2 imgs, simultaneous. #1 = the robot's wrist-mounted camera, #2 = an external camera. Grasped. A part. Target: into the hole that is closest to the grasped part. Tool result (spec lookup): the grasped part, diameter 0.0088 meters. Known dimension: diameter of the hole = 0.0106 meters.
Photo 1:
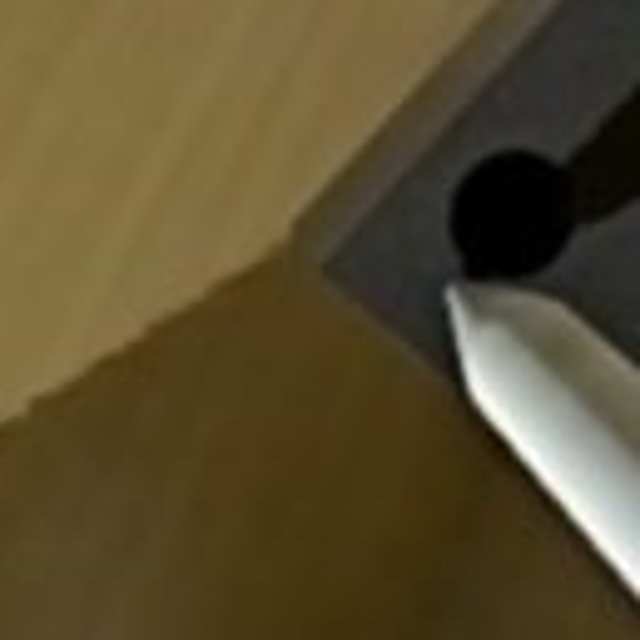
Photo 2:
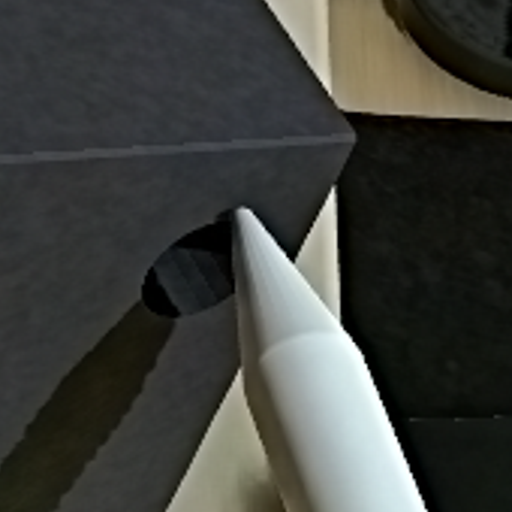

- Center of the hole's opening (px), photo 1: [513, 214]
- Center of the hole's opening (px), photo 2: [203, 269]
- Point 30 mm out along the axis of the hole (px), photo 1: [599, 263]
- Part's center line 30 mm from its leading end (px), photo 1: [592, 425]
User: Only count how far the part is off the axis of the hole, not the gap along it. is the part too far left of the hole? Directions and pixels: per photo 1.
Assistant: yes
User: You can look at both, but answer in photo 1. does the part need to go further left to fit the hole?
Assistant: no
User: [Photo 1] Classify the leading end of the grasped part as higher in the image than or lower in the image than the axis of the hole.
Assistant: Lower
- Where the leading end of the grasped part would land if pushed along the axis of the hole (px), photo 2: [233, 203]
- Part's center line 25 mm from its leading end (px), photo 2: [336, 460]
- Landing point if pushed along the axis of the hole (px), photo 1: [454, 286]
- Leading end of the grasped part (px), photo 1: [456, 288]
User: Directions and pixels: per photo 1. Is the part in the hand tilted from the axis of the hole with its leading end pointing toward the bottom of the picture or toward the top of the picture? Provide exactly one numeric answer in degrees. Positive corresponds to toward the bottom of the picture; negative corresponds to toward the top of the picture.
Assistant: -9
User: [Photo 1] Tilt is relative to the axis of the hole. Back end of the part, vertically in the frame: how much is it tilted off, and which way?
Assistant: 9°, down
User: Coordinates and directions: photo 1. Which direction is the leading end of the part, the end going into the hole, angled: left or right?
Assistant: left
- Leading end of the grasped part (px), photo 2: [239, 212]
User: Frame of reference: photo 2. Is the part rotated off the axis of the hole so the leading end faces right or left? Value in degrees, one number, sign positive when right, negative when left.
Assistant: 8
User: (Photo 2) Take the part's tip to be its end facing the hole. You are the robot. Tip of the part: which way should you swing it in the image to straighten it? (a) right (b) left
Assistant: b
